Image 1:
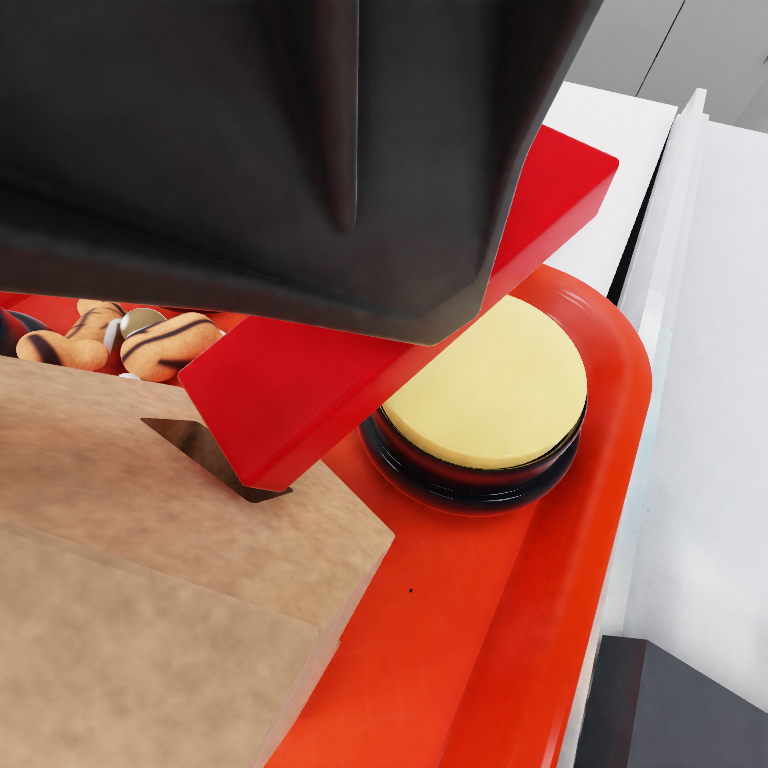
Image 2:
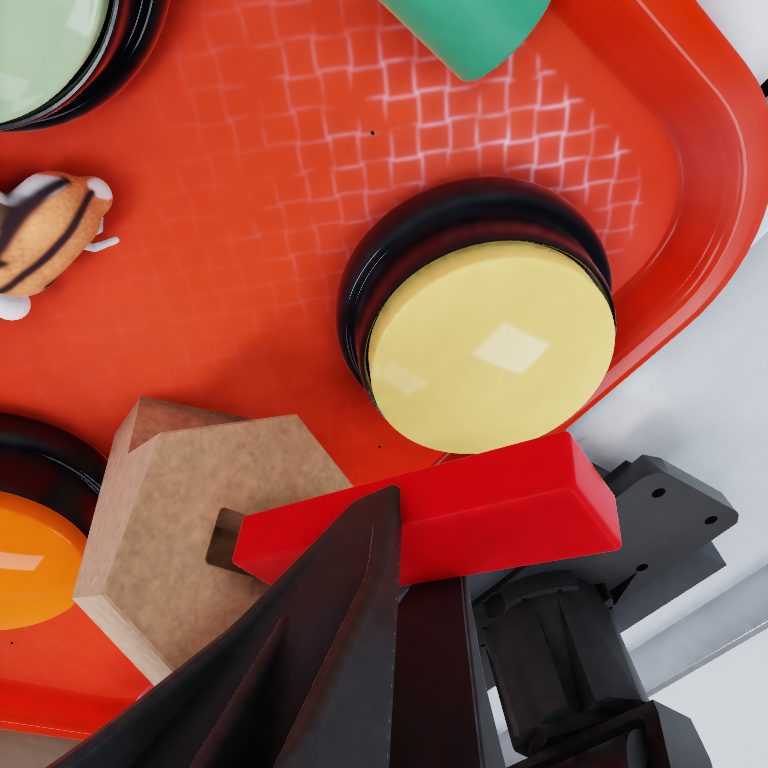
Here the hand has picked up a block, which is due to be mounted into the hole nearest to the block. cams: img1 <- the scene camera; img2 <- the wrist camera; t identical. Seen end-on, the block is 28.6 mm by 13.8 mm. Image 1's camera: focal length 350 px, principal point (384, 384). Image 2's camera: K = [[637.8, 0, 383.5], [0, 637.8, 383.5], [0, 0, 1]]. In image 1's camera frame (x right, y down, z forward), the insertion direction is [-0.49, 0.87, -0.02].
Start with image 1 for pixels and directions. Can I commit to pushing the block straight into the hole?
No. Swing the block's back end 20° left, pivoting on its leading end. Twist it 6° counterclockwise, as seen from its back end. Move the block 1 mm right and 3 mm away from the camera. Then push it straight in.
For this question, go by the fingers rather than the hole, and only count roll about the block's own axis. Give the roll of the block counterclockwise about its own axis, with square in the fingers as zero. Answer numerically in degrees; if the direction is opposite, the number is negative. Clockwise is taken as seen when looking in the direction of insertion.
+10
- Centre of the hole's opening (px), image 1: (219, 455)
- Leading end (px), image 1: (227, 435)
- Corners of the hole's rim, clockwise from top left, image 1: (136, 417), (197, 420), (295, 491), (251, 504)
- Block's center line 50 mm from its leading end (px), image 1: (417, 274)
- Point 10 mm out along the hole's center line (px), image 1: (244, 412)
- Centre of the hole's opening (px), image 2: (261, 549)
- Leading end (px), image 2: (271, 560)
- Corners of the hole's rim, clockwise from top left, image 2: (220, 506), (312, 537), (300, 591), (203, 562)
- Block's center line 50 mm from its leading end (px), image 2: (429, 527)
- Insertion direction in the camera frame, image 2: [-0.60, 0.28, 0.75]
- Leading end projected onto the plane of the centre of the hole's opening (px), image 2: (262, 562)
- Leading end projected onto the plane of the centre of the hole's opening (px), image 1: (213, 460)
